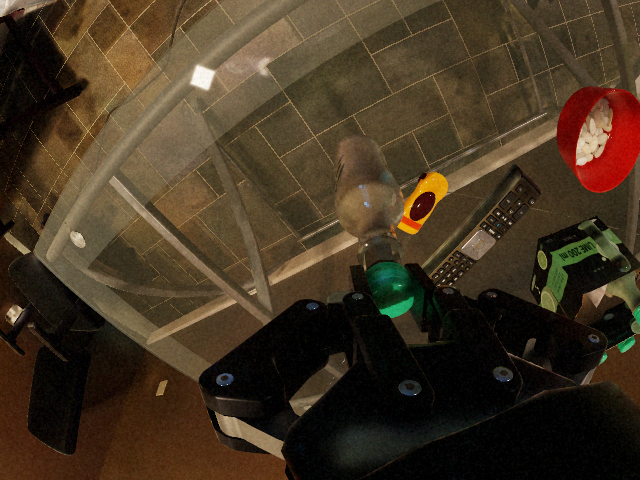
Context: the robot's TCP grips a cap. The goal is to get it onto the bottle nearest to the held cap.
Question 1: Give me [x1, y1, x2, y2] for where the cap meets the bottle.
[320, 210, 420, 310]
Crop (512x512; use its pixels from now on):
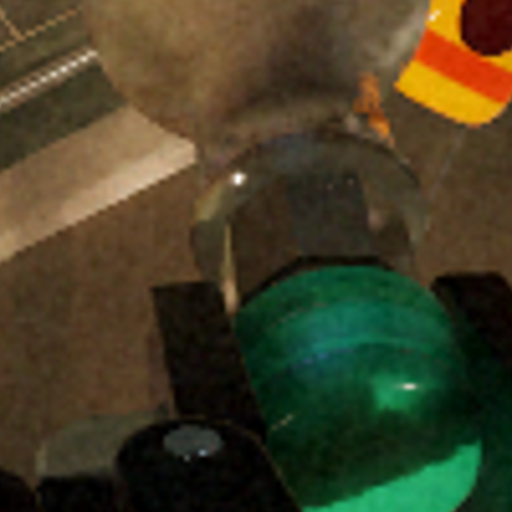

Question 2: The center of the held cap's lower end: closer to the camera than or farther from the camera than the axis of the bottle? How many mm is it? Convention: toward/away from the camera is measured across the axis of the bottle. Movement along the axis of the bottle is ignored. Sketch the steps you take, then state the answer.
Leading end at [333, 357], bottle at [328, 327]
Gap along the axis ≈ 1.3 mm
Pushed straight on, it lands at [331, 349]
Its miss has a component of 21.4 px farther from the camera
Scale that way ≈ 6.84 px/mm
Offset = 21.4 / 6.84 = 3.1 mm
So: Farther, 3.1 mm
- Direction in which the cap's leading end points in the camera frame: [0.01, -0.59, 0.81]
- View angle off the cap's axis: 45 degrees
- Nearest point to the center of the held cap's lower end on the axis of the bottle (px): [329, 336]
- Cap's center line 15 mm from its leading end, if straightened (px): [352, 466]
